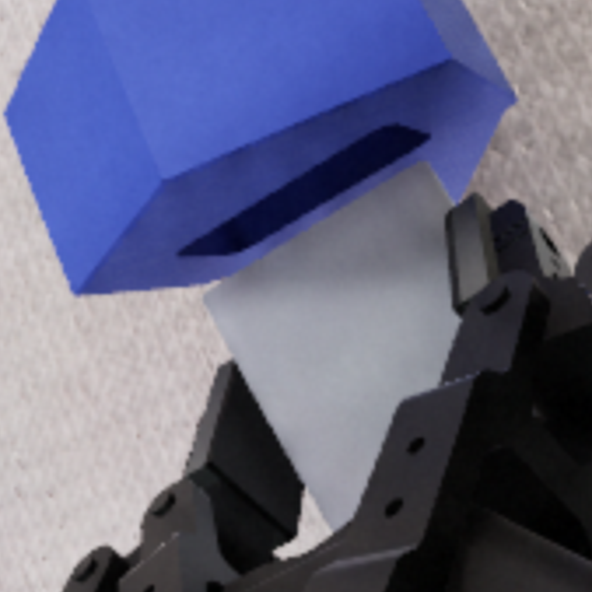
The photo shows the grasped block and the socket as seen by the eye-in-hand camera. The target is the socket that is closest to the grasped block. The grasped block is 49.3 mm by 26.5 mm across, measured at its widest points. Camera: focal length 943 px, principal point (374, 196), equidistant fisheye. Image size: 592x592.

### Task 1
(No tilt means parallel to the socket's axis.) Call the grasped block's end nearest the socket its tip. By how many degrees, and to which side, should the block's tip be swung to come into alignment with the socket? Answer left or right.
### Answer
4 degrees, right
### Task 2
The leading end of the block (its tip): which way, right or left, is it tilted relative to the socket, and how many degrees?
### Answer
Left, 4°
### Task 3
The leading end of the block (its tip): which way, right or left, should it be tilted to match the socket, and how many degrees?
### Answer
Right, 4°
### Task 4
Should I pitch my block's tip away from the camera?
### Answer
No.
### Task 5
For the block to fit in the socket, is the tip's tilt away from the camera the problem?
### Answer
Yes
